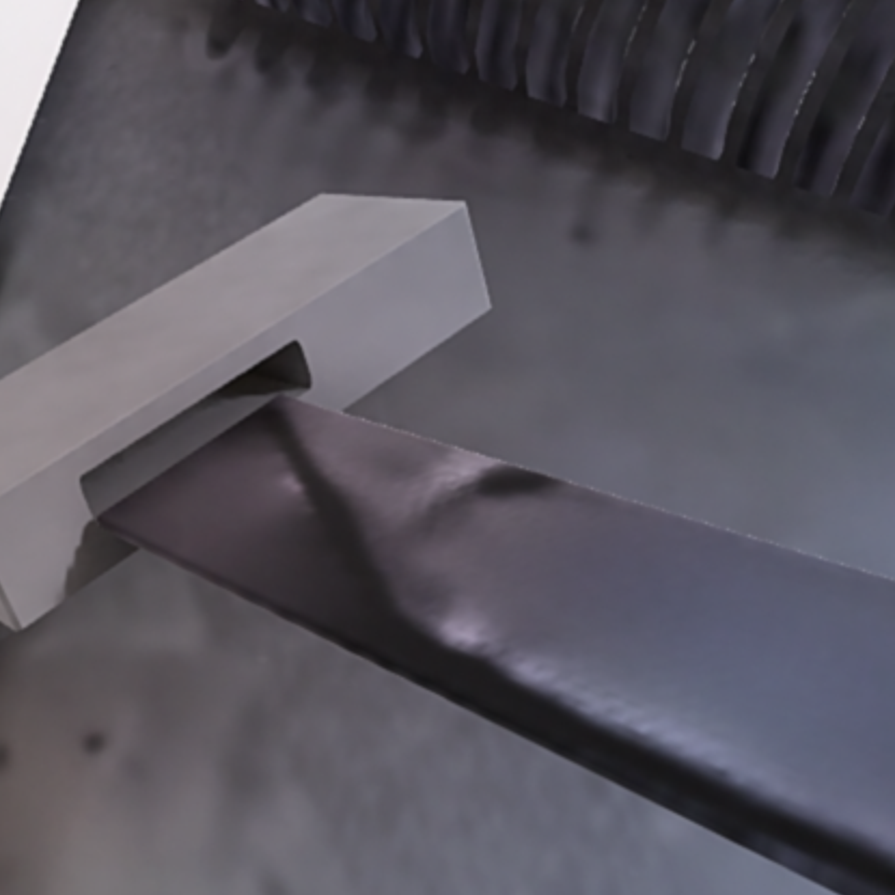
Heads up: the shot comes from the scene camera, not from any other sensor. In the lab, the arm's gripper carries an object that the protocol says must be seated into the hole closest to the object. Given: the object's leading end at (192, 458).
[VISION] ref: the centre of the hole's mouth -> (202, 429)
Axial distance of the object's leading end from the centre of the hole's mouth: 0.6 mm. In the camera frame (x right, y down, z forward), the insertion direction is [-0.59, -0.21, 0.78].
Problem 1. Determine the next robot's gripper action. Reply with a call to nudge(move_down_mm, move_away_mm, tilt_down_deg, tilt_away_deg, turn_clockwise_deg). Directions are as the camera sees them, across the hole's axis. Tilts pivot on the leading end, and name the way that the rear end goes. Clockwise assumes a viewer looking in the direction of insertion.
nudge(-3.3, 0.5, -1, -3, -1)
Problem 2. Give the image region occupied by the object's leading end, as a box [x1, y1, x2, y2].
[96, 394, 280, 527]
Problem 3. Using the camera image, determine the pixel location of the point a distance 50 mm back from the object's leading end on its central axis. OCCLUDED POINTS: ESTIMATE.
(564, 602)
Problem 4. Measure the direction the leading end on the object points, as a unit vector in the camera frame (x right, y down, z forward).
[-0.62, -0.25, 0.74]
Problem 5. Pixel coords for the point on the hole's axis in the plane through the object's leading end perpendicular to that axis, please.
(205, 430)
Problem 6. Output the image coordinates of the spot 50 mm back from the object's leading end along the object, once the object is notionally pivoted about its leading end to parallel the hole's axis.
(548, 580)
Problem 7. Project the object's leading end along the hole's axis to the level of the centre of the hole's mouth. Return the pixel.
(189, 457)
